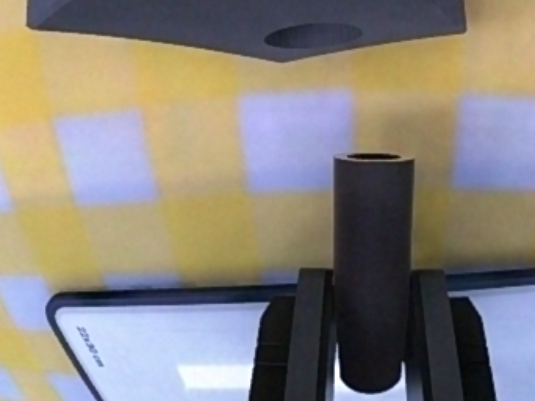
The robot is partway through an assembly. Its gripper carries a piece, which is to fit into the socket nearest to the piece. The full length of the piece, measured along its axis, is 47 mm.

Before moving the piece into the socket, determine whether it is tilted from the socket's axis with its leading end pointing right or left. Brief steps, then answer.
Leading end at (373, 154)
30 mm back along its center line: (371, 305)
If it were straight, that would be at (384, 308)
The difference has a component of 11.7 px left
At about 5.01 px/mm, that's 11.7 / 5.01 = 2.3 mm
Its tail end leans asin(2.3 / 30) = 4° that way, so its leading end points right
So: Right
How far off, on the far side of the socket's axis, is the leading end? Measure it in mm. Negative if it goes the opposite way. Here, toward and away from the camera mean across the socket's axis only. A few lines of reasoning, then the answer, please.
Leading end at (373, 154), socket at (312, 36)
Gap along the axis ≈ 20.8 mm
Pushed straight in, it lands at (365, 44)
Its miss has a component of 11.9 px farther from the camera
Scale that way ≈ 1.33 px/mm
Offset = 11.9 / 1.33 = 8.9 mm
So: 8.9
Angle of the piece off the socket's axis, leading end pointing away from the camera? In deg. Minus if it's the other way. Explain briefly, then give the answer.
If it were straight, the piece would be seen about 91° from end-on
It's seen about 94° from end-on
Its tail end leans 94 - 91 = 3° farther from the camera, so its leading end points closer to the camera
So: -3
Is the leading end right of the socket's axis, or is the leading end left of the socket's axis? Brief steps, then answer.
Leading end at (373, 154), socket at (312, 36)
Gap along the axis ≈ 20.8 mm
Pushed straight in, it lands at (365, 44)
Its miss has a component of 52.2 px right
Scale that way ≈ 5.71 px/mm
Offset = 52.2 / 5.71 = 9.1 mm
So: Right
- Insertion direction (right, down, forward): [-0.07, -0.98, -0.20]
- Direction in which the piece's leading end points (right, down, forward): [0.01, -0.96, -0.27]
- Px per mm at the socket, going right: 6.0
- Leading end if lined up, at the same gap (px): (321, 159)
